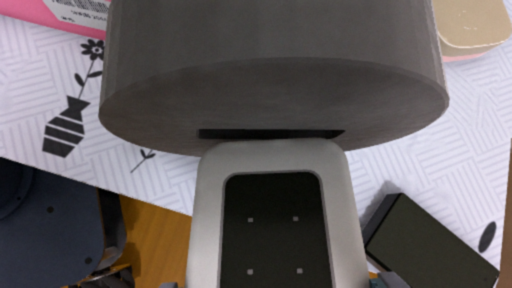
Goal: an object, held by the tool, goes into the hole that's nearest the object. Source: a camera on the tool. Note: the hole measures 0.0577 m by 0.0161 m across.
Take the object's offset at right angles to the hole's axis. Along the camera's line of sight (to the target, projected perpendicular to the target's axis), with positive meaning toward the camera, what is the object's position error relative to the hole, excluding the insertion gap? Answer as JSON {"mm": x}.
{"mm": -5.7}
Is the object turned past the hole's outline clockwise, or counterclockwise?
counterclockwise
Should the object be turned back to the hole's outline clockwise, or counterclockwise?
clockwise
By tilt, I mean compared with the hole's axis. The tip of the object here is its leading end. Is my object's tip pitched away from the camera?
Yes.
